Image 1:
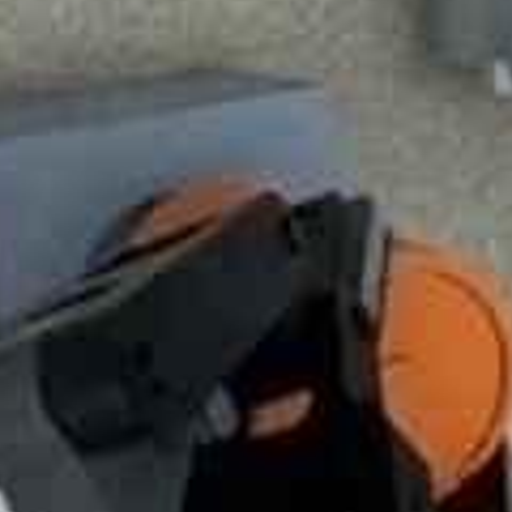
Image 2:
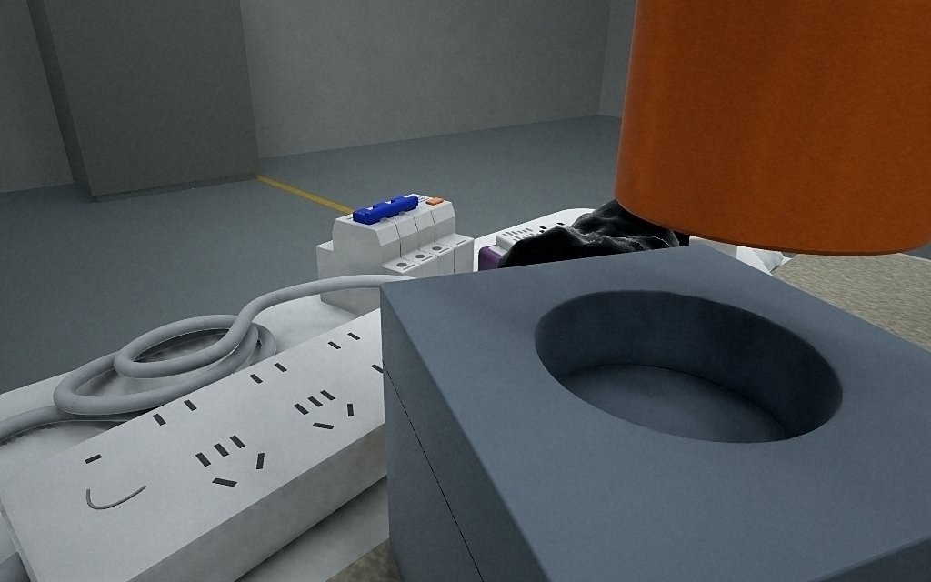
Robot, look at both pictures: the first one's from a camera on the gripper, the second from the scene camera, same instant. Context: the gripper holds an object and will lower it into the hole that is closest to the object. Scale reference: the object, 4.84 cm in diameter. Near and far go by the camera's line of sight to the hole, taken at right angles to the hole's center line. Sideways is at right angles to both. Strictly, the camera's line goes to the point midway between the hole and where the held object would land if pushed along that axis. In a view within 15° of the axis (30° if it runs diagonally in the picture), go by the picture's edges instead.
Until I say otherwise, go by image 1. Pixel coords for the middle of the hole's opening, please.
(183, 297)

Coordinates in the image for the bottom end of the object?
(224, 283)

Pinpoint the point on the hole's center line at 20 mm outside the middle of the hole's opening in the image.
(212, 318)

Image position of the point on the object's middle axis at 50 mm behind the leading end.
(318, 344)

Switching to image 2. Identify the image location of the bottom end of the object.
(759, 207)

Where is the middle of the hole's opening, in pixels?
(677, 349)

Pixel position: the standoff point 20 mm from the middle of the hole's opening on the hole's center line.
(698, 247)

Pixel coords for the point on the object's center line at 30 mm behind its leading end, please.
(804, 9)

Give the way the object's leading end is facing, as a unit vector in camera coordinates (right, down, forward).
[-0.02, 0.92, 0.40]

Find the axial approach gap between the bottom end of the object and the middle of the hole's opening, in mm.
26.7 mm

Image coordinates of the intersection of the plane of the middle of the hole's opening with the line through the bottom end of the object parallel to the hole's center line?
(726, 345)

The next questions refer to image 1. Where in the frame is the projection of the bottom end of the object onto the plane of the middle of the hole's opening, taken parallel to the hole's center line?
(184, 258)

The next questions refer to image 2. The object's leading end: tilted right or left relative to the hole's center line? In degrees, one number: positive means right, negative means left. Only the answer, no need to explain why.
0.8

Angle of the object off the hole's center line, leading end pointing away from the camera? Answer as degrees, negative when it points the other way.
-0.8

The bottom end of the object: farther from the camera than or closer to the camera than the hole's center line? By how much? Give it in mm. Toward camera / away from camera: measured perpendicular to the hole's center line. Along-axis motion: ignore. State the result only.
farther, 5.9 mm

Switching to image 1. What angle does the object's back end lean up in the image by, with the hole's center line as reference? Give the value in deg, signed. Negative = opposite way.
-0.1

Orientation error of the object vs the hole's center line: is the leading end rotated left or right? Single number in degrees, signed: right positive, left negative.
1.1
